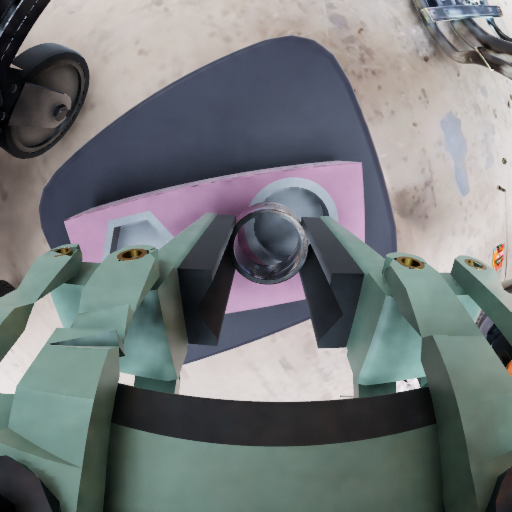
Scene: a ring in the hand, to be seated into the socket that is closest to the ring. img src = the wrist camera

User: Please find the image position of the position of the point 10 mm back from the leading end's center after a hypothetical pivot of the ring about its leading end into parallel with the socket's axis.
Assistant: (271, 244)

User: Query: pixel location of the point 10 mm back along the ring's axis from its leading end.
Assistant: (268, 245)

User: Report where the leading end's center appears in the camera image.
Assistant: (268, 237)

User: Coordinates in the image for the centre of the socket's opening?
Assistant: (293, 226)

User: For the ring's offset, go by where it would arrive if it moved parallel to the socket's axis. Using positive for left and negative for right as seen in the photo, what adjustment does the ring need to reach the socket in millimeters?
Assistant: -11.4 mm

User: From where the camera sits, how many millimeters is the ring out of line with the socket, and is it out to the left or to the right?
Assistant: 11.4 mm, to the left

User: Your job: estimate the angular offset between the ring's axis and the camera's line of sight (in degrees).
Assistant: 18 deg

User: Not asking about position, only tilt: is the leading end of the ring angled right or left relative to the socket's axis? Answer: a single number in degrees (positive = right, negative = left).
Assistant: 7

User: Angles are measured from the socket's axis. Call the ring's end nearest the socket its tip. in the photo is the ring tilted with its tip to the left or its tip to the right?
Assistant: right

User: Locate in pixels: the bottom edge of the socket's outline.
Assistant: (291, 262)

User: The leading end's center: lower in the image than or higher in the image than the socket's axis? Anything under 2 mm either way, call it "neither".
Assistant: Lower

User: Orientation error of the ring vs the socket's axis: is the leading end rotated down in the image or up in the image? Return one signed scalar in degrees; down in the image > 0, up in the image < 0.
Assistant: 0

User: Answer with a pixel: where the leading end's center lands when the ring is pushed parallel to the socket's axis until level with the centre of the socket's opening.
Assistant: (266, 234)

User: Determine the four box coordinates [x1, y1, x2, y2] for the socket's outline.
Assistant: [254, 187, 329, 262]

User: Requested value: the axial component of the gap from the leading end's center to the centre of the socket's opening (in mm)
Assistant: 3.8 mm
